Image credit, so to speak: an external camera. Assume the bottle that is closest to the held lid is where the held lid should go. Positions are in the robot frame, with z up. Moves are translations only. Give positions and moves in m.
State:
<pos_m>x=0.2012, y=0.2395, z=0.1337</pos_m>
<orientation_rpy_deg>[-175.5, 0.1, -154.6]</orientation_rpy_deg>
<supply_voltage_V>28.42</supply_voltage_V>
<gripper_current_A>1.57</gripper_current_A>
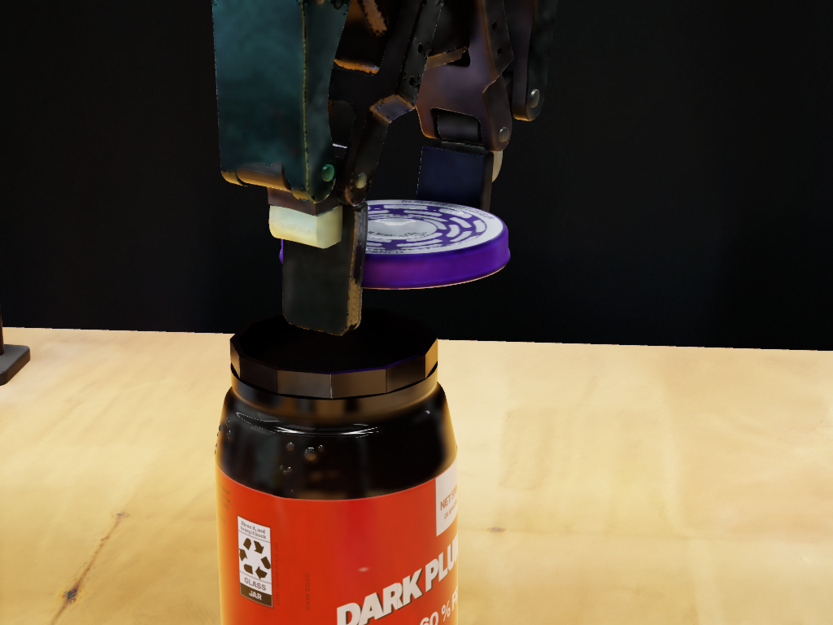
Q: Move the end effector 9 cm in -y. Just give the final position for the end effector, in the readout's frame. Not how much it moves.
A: x=0.2012, y=0.1495, z=0.1337
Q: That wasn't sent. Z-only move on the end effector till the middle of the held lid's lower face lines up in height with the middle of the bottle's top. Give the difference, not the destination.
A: x=0.0000, y=0.0000, z=-0.0215
